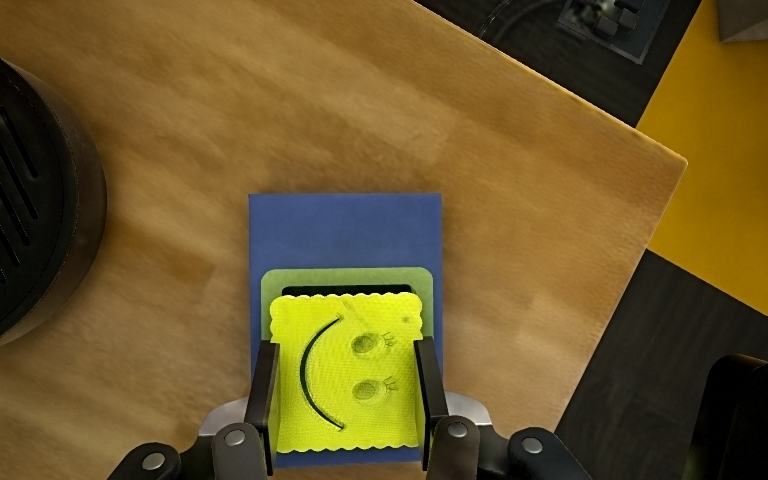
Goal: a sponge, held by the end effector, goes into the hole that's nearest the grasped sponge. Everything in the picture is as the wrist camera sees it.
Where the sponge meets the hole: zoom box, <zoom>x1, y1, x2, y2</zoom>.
<zoom>250, 190, 490, 430</zoom>
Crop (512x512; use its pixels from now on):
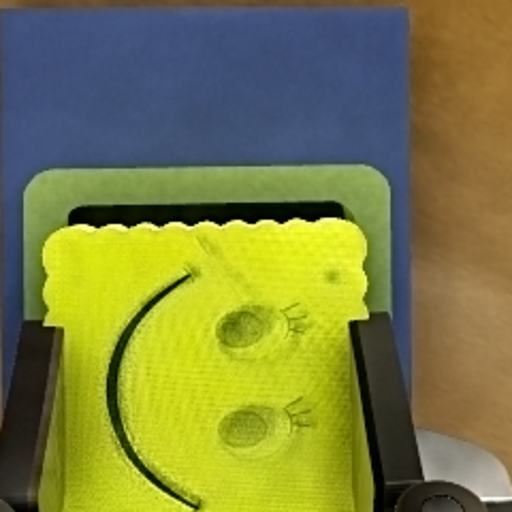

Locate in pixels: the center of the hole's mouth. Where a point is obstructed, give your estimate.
(211, 350)

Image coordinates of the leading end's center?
(209, 367)

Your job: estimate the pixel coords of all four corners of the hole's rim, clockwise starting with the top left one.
(60, 206), (355, 200), (357, 490), (63, 503)

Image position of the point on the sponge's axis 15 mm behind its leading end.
(208, 381)

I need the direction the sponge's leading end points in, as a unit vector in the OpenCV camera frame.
[-0.06, 0.07, 1.00]

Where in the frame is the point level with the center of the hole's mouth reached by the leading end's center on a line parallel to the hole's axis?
(208, 362)

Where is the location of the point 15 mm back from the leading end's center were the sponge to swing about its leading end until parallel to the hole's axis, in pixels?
(212, 389)

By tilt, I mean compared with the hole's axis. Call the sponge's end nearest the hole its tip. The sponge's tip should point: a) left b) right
a

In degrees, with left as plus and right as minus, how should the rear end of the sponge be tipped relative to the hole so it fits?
-2.0°

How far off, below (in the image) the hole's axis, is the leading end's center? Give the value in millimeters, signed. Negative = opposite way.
+2.2

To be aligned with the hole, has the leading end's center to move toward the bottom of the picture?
no

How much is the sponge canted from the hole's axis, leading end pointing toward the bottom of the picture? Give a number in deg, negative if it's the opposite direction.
+4.7

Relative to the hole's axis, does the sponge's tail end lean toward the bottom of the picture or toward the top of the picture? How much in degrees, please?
4.7 degrees up
